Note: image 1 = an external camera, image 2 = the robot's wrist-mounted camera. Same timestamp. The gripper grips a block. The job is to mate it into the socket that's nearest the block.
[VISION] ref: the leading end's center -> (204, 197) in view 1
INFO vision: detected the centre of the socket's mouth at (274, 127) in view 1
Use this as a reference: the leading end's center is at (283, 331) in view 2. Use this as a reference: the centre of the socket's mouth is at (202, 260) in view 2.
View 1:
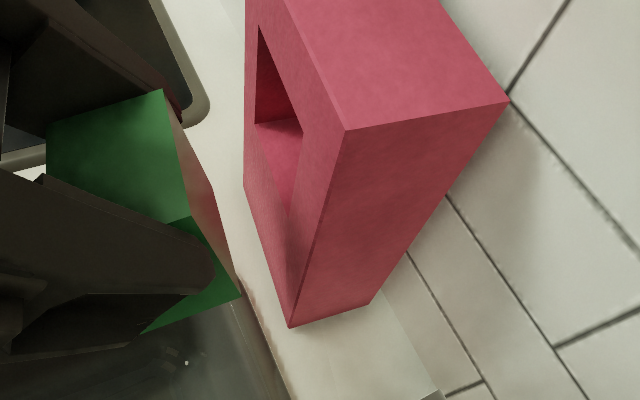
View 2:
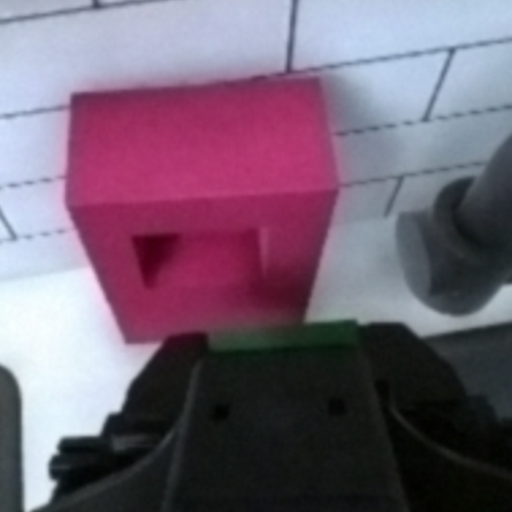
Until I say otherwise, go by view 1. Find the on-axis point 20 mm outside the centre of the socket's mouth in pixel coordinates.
(201, 140)

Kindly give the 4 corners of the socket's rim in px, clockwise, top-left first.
(258, 24), (303, 132), (288, 219), (254, 124)

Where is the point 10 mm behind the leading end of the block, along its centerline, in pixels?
(163, 212)

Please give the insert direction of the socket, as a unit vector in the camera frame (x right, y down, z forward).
[0.93, -0.21, 0.30]

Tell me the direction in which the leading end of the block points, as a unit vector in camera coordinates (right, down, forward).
[0.94, -0.33, 0.11]

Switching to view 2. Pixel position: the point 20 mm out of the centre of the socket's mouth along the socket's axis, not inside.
(206, 327)

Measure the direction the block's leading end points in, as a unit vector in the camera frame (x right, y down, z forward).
[-0.06, -0.93, 0.36]

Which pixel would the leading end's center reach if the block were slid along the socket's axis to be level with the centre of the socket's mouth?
(273, 250)

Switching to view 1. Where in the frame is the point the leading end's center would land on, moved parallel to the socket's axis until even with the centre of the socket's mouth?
(298, 178)

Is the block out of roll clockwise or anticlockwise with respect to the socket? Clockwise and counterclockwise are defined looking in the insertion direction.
anticlockwise

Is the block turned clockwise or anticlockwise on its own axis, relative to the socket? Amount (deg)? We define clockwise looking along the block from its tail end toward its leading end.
anticlockwise, 6°

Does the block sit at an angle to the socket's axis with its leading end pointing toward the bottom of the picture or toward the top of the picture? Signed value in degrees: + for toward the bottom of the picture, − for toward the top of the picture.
-8

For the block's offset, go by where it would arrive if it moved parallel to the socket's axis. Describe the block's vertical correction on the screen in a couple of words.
Move it up

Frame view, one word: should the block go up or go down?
up

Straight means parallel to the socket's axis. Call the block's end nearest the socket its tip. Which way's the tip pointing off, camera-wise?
Toward the camera.

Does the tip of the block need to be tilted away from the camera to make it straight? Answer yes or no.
yes

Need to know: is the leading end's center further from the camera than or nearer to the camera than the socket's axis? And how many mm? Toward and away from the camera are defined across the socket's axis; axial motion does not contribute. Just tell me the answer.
nearer, 15 mm

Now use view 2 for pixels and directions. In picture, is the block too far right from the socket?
Yes

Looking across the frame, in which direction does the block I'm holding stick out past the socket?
To the right.
